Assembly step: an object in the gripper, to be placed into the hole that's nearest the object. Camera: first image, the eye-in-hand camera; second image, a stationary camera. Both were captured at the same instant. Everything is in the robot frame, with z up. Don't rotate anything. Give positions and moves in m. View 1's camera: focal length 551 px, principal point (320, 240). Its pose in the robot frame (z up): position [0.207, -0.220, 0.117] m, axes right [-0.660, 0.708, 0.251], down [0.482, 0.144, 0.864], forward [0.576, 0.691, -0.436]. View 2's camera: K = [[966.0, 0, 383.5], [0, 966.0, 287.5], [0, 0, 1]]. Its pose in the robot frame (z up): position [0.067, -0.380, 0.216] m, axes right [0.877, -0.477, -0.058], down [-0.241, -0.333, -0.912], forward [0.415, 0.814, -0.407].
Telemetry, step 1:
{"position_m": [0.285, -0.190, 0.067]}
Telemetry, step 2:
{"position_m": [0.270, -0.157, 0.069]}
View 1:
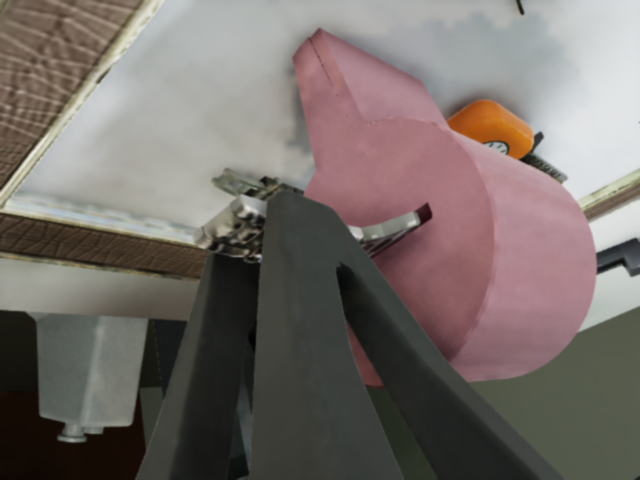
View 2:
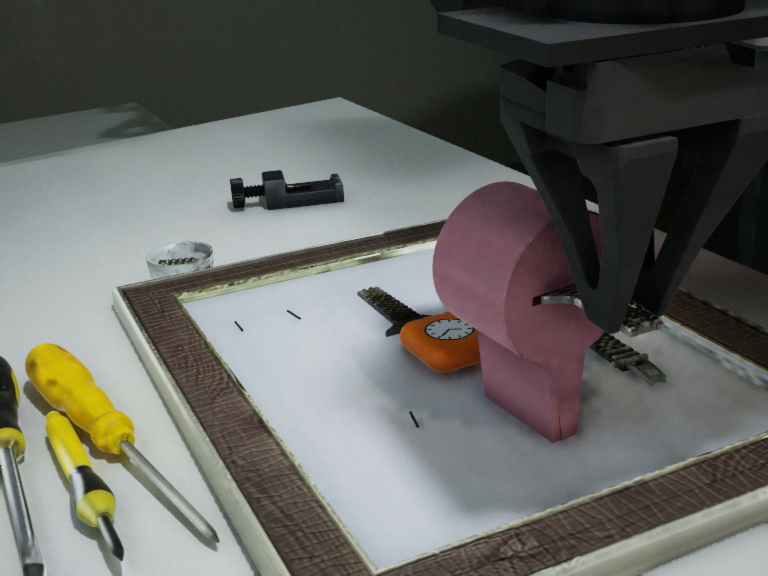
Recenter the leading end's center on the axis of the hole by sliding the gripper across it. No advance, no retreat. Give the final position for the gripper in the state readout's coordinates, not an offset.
[0.269, -0.157, 0.067]
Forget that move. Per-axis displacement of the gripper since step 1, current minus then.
[-0.015, 0.033, 0.002]
